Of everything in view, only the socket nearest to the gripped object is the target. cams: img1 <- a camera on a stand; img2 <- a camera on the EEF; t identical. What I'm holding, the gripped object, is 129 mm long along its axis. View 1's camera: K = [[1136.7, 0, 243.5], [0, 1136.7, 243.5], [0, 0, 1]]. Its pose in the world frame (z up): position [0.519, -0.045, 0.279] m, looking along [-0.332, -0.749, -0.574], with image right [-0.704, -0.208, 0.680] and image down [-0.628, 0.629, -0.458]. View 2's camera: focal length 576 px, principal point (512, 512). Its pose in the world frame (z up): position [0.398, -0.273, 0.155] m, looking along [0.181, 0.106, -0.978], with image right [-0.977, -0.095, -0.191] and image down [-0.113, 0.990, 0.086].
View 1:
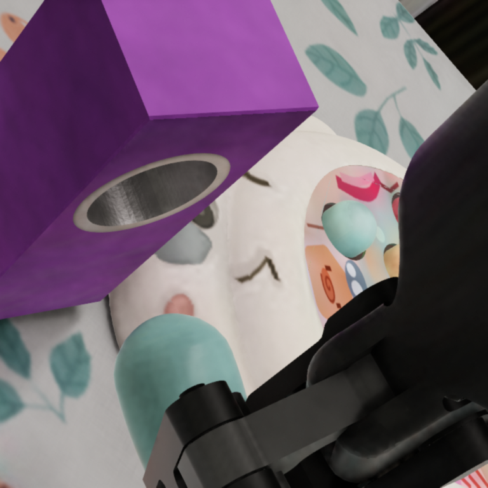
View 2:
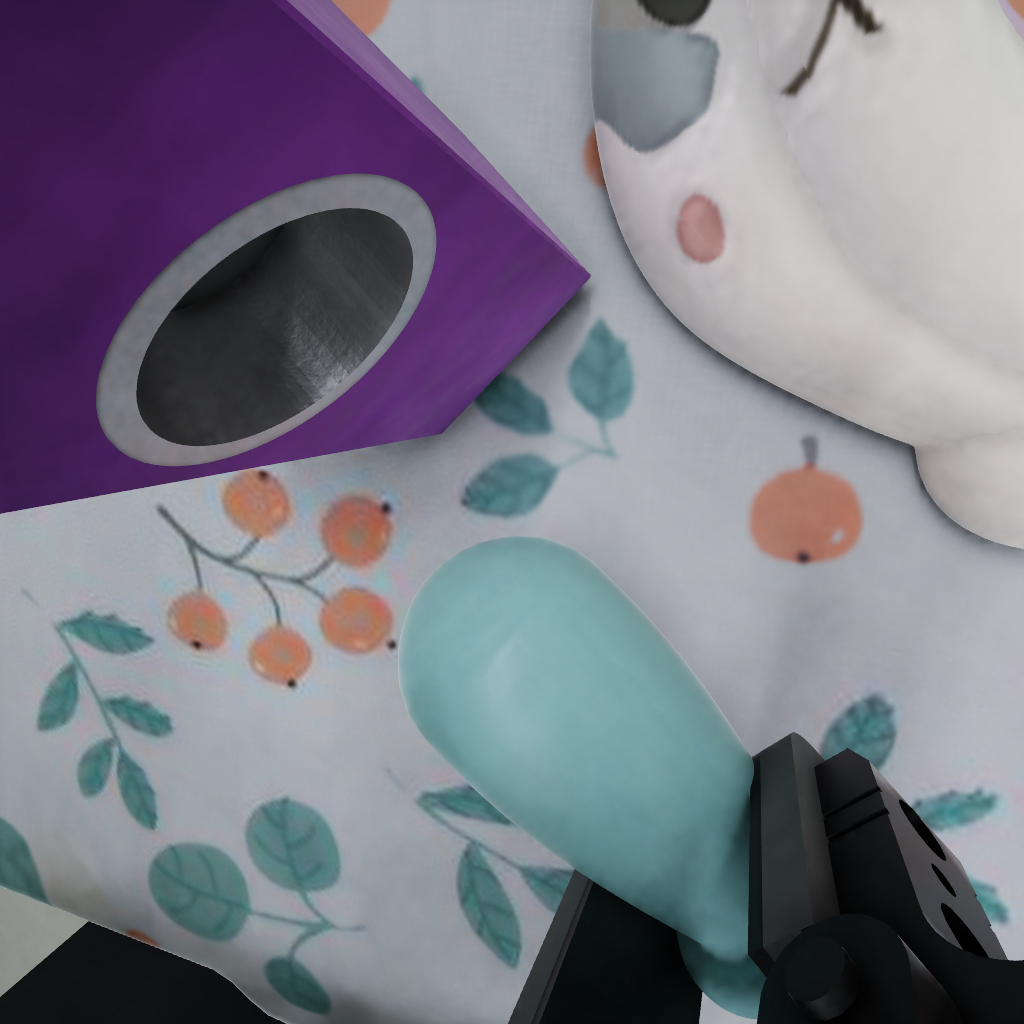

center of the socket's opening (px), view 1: (153, 194)
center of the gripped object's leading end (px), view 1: (157, 316)
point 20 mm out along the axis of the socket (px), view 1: (178, 258)
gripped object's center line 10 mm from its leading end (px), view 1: (168, 351)
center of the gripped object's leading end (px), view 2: (434, 570)
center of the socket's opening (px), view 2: (291, 341)
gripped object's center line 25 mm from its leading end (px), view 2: (559, 696)
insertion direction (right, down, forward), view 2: [-0.65, -0.76, 0.06]
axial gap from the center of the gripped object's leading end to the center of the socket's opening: 33 mm
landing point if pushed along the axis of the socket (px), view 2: (284, 393)
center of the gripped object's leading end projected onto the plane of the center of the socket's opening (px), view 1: (114, 207)

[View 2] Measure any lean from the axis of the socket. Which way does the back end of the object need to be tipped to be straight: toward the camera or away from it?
The back end needs to be tipped toward the camera.

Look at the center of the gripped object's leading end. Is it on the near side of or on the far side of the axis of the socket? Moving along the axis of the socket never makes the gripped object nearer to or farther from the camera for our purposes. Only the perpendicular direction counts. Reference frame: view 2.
far side

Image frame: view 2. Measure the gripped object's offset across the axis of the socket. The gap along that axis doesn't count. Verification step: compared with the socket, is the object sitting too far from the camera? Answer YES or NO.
YES

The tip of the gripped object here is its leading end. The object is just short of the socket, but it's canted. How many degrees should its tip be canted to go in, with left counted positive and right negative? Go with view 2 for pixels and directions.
-5°

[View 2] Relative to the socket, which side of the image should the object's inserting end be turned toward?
Right
